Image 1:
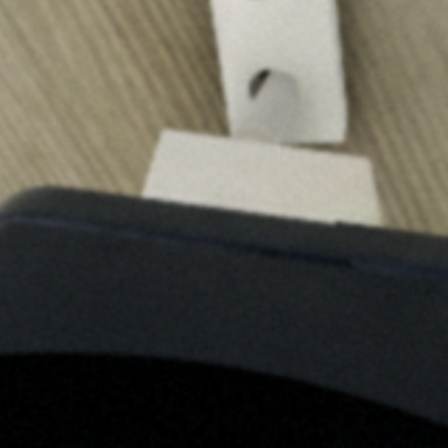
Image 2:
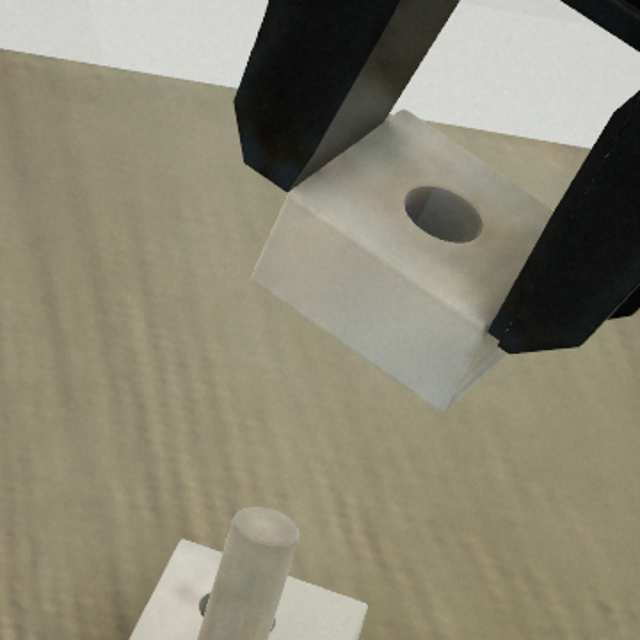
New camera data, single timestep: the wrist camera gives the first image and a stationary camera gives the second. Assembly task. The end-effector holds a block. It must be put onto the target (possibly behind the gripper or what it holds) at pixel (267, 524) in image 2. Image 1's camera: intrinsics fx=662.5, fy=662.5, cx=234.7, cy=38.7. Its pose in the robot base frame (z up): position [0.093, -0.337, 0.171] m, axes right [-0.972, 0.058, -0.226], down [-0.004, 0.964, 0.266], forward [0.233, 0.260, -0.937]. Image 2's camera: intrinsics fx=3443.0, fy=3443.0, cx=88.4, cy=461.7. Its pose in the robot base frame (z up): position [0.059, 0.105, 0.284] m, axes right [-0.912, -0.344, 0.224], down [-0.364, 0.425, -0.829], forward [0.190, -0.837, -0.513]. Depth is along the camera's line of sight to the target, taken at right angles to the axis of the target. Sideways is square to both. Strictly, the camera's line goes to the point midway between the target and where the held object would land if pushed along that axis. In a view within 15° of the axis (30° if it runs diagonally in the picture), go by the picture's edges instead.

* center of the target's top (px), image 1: (255, 144)
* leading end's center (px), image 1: (253, 222)
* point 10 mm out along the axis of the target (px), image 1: (244, 165)
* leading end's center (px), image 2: (400, 300)
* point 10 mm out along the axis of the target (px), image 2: (286, 461)
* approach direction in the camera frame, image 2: [-0.22, 0.83, 0.51]
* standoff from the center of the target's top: 36.1 mm
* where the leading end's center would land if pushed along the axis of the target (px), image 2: (326, 532)
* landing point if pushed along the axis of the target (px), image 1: (289, 128)

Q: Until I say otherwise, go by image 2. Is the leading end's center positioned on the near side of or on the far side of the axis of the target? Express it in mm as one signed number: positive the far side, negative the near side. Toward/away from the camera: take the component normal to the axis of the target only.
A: 2.7

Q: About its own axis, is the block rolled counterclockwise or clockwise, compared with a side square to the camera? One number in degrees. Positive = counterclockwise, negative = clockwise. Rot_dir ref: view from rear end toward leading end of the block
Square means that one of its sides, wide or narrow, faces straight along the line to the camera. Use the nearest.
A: -14

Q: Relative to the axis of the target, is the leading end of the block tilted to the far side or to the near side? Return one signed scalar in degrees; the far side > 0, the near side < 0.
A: 10

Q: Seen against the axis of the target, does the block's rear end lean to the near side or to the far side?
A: near side

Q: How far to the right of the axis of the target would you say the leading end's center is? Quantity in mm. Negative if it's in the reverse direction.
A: 7.8

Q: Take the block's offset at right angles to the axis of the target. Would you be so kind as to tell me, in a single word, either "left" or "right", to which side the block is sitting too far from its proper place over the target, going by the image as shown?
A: right

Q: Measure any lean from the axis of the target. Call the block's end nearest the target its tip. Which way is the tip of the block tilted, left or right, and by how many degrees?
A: Left, 7 degrees

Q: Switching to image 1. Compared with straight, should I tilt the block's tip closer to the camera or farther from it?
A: Farther from the camera.

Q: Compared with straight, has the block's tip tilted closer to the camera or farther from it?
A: Closer to the camera.
